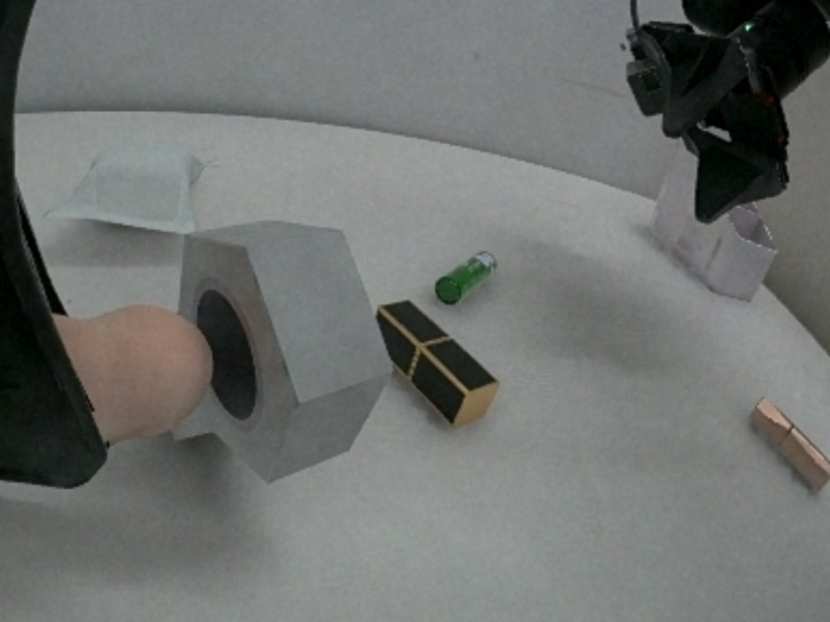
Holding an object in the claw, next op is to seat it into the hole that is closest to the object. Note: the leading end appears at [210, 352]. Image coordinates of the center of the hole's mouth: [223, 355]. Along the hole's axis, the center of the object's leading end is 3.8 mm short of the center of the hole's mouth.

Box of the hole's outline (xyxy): [196, 289, 256, 420]
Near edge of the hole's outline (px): [250, 348]
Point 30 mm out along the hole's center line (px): [119, 384]
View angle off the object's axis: 70 deg
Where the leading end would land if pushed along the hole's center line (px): [222, 349]
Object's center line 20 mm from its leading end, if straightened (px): [140, 371]
